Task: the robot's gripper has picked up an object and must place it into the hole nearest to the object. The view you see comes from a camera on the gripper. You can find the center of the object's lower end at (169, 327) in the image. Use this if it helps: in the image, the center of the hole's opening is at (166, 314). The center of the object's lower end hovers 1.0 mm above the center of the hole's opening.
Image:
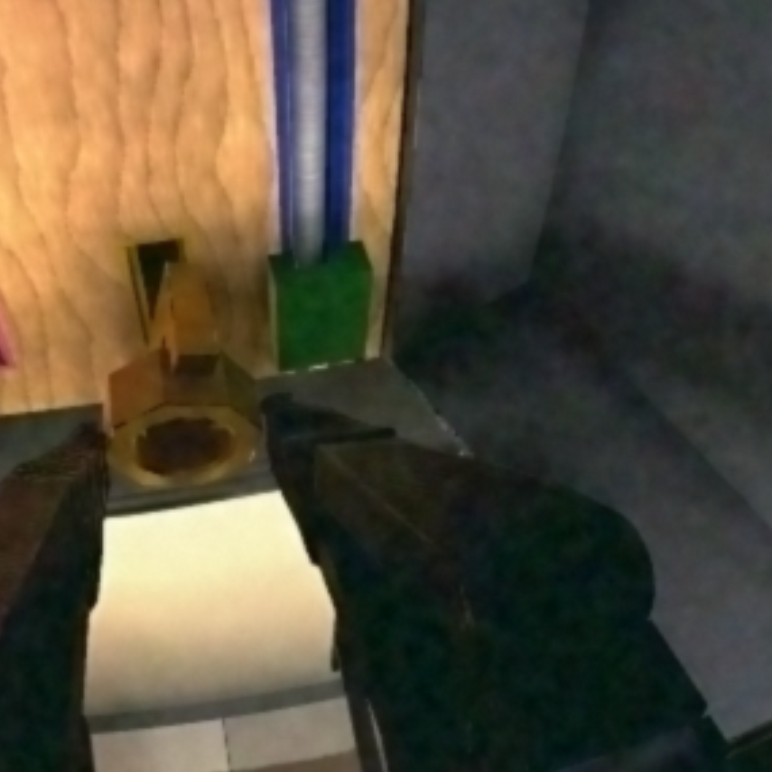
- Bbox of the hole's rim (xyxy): [127, 239, 199, 377]
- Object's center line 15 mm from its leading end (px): (176, 389)
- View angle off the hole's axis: 49°
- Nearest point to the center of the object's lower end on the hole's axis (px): (167, 318)
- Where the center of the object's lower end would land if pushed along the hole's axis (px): (168, 323)
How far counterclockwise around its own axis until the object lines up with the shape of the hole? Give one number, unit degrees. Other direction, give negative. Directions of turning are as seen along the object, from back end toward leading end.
+15
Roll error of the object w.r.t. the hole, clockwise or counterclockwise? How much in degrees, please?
15° clockwise
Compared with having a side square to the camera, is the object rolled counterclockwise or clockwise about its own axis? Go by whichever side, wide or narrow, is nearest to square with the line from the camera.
Clockwise
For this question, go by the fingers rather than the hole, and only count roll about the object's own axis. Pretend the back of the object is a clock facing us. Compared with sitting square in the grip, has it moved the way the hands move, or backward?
It has moved the way the hands move, 12°.
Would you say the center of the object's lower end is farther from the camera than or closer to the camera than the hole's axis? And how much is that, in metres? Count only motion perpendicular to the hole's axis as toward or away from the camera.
0.0027 m farther
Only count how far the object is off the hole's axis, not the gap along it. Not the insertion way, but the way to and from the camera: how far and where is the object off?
2.7 mm too far from the camera
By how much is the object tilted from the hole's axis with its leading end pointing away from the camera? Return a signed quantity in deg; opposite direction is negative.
+1
